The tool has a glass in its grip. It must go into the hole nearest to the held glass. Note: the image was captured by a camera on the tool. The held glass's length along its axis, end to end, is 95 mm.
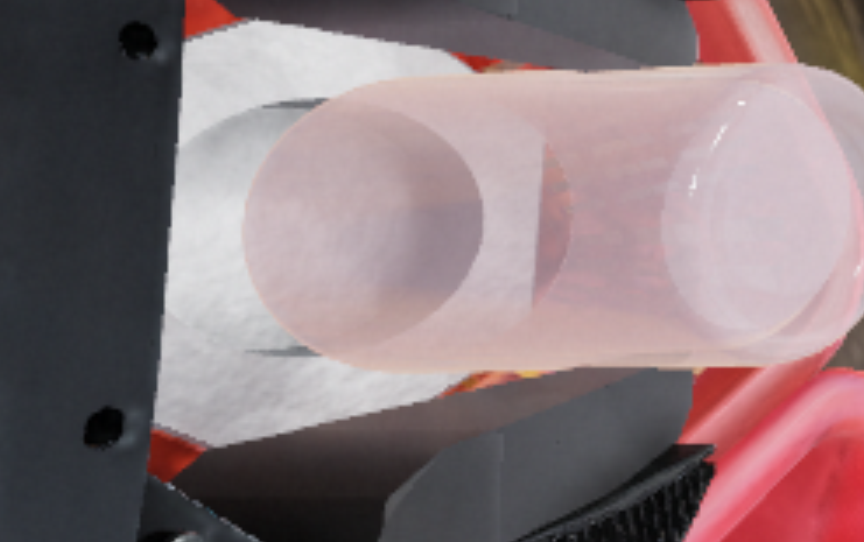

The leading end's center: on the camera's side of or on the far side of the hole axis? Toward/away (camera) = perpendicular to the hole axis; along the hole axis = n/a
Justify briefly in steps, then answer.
Leading end at [430, 221], hole at [329, 225]
Gap along the axis ≈ 57.8 mm
Pushed straight in, it lands at [312, 224]
Its miss has a component of 16.7 px towards the camera
Scale that way ≈ 5.09 px/mm
Offset = 16.7 / 5.09 = 3.3 mm
So: Camera's side

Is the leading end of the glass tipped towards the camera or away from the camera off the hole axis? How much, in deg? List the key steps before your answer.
If it were straight, the glass would be seen about 23° from end-on
It's seen about 33° from end-on
Its back end leans 33 - 23 = 10° away from the camera, so its leading end points towards the camera
So: Towards, 10°

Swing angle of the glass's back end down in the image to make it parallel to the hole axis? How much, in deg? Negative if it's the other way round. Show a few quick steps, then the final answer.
Leading end at [430, 221]
50 mm back along its center line: [615, 219]
If it were straight, that would be at [569, 216]
The difference has a component of 4.2 px down in the image
At about 5.92 px/mm, that's 4.2 / 5.92 = 0.7 mm
Its back end leans asin(0.7 / 50) = 1° that way, so its leading end points up in the image
So: -1
